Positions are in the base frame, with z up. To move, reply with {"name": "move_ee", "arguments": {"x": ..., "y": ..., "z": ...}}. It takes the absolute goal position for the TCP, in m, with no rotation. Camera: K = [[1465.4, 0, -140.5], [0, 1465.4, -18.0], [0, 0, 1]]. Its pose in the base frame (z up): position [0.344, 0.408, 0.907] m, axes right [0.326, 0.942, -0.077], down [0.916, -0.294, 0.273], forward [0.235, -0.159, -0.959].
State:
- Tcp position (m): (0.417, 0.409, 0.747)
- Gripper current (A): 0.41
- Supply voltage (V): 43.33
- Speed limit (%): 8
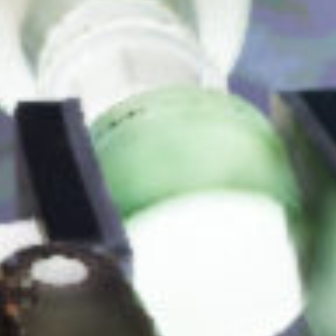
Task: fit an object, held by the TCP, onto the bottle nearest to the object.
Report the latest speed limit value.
8%
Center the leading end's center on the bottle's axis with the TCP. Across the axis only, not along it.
{"name": "move_ee", "arguments": {"x": 0.417, "y": 0.406, "z": 0.747}}
